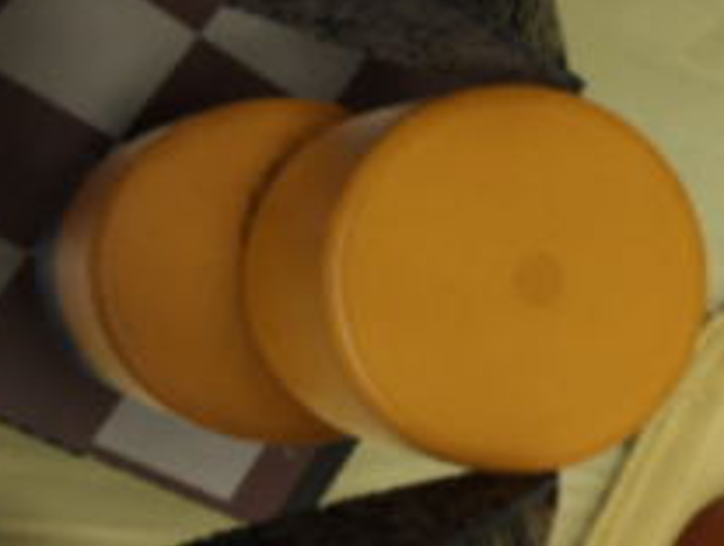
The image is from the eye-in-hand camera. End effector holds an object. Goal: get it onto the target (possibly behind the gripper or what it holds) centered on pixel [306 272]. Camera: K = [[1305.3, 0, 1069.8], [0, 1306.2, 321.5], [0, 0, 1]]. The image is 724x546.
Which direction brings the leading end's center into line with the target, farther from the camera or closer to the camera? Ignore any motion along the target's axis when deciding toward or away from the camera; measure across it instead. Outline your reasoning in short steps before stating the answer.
Leading end at (436, 278), target at (306, 272)
Gap along the axis ≈ 11.0 mm
Pushed straight on, it lands at (412, 277)
Its miss has a component of 106.6 px farther from the camera
Scale that way ≈ 6.83 px/mm
Offset = 106.6 / 6.83 = 15.6 mm
Final answer: Closer
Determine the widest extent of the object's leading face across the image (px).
357
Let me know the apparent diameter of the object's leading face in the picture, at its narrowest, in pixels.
340
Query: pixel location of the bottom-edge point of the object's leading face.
(433, 448)
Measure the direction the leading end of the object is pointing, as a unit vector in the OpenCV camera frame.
[-0.72, -0.03, 0.69]
